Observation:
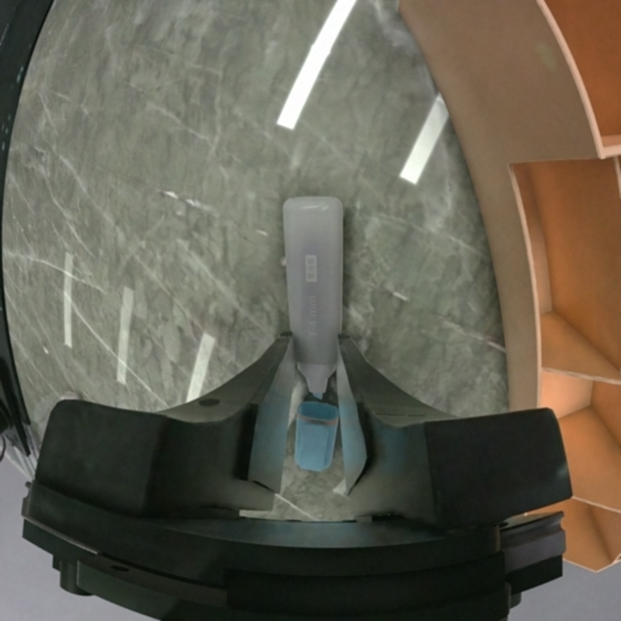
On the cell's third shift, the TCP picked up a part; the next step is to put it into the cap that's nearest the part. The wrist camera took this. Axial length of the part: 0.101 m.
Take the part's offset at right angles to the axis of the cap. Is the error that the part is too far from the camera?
No

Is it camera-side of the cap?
Yes.

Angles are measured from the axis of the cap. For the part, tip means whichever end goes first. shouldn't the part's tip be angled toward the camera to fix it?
yes

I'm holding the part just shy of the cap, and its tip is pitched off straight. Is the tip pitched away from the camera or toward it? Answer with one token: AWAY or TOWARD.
AWAY

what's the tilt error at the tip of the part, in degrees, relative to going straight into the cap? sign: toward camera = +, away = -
-4.9°

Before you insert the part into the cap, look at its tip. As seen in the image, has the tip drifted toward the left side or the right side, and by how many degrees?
The right side, 5.0 degrees

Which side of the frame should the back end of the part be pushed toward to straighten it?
Right
